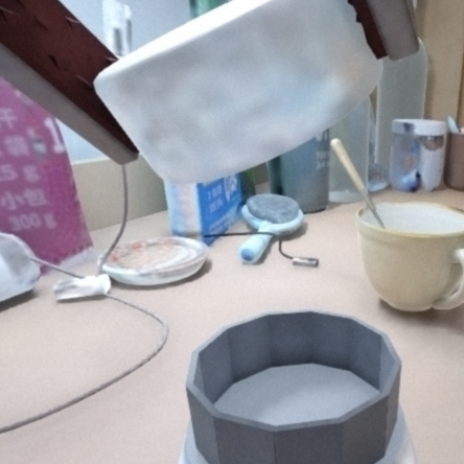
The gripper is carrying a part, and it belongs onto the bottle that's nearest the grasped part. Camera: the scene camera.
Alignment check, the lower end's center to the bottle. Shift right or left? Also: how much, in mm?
3.1 mm right

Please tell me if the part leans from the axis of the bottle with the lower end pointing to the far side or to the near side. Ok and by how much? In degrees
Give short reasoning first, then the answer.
If it were straight, the part would be seen about 86° from end-on
It's seen about 76° from end-on
Its upper end leans 86 - 76 = 10° to the near side, so its lower end points to the far side
Answer: 10 degrees to the far side

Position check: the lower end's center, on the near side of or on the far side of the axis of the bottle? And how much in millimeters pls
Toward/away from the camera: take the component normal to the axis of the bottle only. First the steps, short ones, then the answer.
Lower end at (269, 117), bottle at (296, 357)
Gap along the axis ≈ 47.1 mm
Pushed straight on, it lands at (280, 314)
Its miss has a component of 43.9 px to the far side
Scale that way ≈ 2.16 px/mm
Offset = 43.9 / 2.16 = 20.3 mm
Answer: 20.3 mm to the far side

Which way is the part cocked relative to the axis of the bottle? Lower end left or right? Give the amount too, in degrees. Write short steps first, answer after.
Lower end at (269, 117)
10 mm back along its center line: (245, 69)
If it were straight, that would be at (267, 64)
The difference has a component of 21.6 px left
At about 5.16 px/mm, that's 21.6 / 5.16 = 4.2 mm
Its upper end leans asin(4.2 / 10) = 25° that way, so its lower end points right
Answer: 25 degrees right
